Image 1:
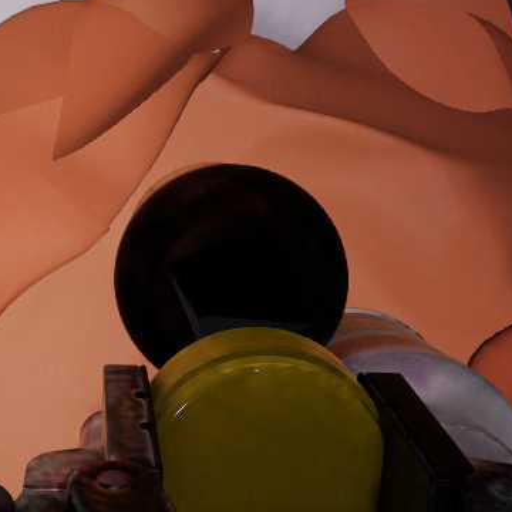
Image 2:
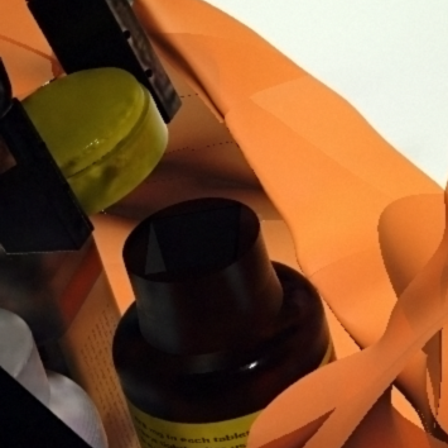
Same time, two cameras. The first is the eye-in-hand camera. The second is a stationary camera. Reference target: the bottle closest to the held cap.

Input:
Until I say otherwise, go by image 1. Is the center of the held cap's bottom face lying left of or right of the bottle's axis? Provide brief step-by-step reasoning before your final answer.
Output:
Leading end at (250, 436), bottle at (239, 297)
Gap along the axis ≈ 17.6 mm
Pushed straight on, it lands at (242, 410)
Its miss has a component of 3.2 px right
Scale that way ≈ 5.4 px/mm
Offset = 3.2 / 5.4 = 0.6 mm
Final answer: Right
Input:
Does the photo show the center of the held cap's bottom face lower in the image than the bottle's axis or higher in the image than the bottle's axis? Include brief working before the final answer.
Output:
Leading end at (250, 436), bottle at (239, 297)
Gap along the axis ≈ 17.6 mm
Pushed straight on, it lands at (242, 410)
Its miss has a component of 112.9 px down in the image
Scale that way ≈ 5.29 px/mm
Offset = 112.9 / 5.29 = 21.3 mm
Final answer: Lower
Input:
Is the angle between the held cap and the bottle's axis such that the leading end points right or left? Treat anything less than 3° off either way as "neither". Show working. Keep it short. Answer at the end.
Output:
Leading end at (250, 436)
10 mm back along its center line: (261, 466)
If it were straight, that would be at (256, 454)
The difference has a component of 5.0 px right
At about 6.34 px/mm, that's 5.0 / 6.34 = 0.8 mm
Its back end leans asin(0.8 / 10) = 5° that way, so its leading end points left
Final answer: Left
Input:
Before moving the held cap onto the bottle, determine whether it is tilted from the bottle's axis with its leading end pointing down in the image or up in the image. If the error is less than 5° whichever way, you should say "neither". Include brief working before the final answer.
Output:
Leading end at (250, 436)
10 mm back along its center line: (261, 466)
If it were straight, that would be at (256, 454)
The difference has a component of 12.5 px down in the image
At about 6.16 px/mm, that's 12.5 / 6.16 = 2.0 mm
Its back end leans asin(2.0 / 10) = 12° that way, so its leading end points up in the image
Final answer: Up
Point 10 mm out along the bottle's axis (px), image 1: (244, 305)
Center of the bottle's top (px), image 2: (190, 239)
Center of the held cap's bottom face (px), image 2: (87, 169)
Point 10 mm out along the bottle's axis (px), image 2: (180, 203)
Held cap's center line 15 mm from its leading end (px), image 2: (56, 117)
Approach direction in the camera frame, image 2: [0.19, 0.81, 0.56]
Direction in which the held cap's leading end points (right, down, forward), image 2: [0.40, 0.76, 0.52]
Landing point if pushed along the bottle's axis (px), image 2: (107, 232)
